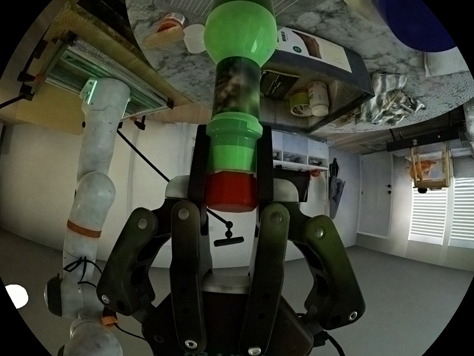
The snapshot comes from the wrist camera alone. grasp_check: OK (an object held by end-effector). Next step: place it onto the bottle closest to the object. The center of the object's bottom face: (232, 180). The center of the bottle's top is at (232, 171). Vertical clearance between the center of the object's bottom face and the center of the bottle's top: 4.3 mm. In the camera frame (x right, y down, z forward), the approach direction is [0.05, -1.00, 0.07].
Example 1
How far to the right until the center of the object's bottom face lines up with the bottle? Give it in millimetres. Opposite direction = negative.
-0.2

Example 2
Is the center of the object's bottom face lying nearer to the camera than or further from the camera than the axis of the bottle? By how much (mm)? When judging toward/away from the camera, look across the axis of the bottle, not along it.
Unclear from this view: somewhere between 13.0 mm nearer and 7.0 mm further. I'd look again from closer, or from another side.

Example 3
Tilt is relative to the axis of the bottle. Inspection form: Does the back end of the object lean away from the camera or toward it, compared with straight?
The back end leans 18° toward the camera.

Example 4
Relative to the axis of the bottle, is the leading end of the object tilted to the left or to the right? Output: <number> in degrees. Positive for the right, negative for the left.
0

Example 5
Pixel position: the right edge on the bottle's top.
(255, 173)

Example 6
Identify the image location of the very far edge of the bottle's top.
(232, 173)

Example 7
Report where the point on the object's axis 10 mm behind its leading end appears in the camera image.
(231, 201)

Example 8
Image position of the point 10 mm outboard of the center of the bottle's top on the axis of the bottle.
(231, 192)

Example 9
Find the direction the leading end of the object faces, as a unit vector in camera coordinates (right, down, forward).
[0.04, -0.93, 0.37]

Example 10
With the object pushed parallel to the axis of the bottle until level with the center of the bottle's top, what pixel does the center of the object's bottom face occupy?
(233, 171)
